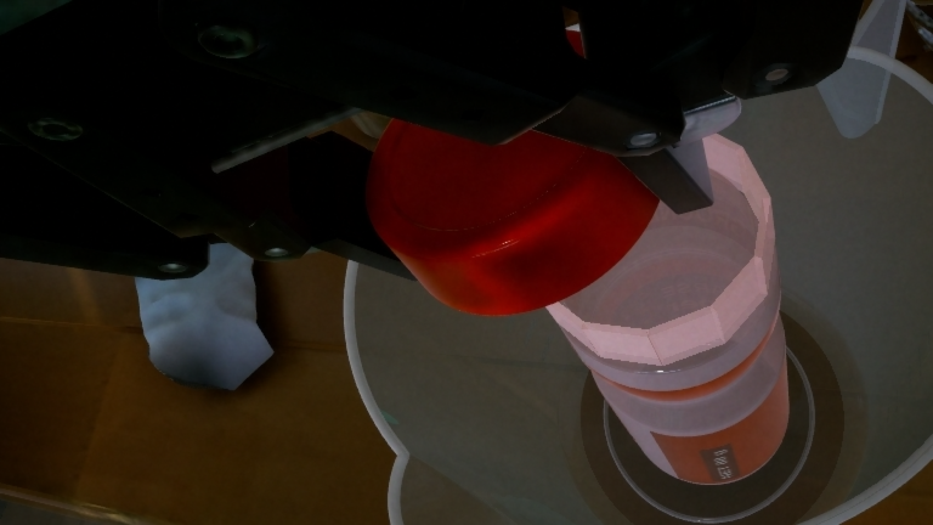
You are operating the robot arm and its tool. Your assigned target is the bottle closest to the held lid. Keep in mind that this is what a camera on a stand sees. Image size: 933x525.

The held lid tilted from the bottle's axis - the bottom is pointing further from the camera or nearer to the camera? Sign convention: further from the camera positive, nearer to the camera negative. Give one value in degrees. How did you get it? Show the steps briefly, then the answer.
Bottom at (530, 197)
10 mm back along its center line: (508, 165)
If it were straight, that would be at (514, 170)
The difference has a component of 7.4 px further from the camera
At about 4.16 px/mm, that's 7.4 / 4.16 = 1.8 mm
Its top leans asin(1.8 / 10) = 10° that way, so its bottom points nearer to the camera
So: -10

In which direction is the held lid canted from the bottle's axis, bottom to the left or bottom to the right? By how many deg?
4° right

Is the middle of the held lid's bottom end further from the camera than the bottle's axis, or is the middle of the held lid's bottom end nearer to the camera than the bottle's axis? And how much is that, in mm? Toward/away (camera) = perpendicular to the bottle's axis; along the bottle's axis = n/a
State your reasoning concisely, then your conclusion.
Bottom at (530, 197), bottle at (637, 219)
Gap along the axis ≈ 6.8 mm
Pushed straight on, it lands at (540, 214)
Its miss has a component of 47.8 px further from the camera
Scale that way ≈ 4.21 px/mm
Offset = 47.8 / 4.21 = 11.4 mm
So: 11.4 mm further
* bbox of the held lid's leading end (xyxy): [411, 94, 666, 316]
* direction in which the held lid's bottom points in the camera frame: [0.47, 0.55, 0.69]
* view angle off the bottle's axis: 31°
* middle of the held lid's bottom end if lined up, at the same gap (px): (630, 202)
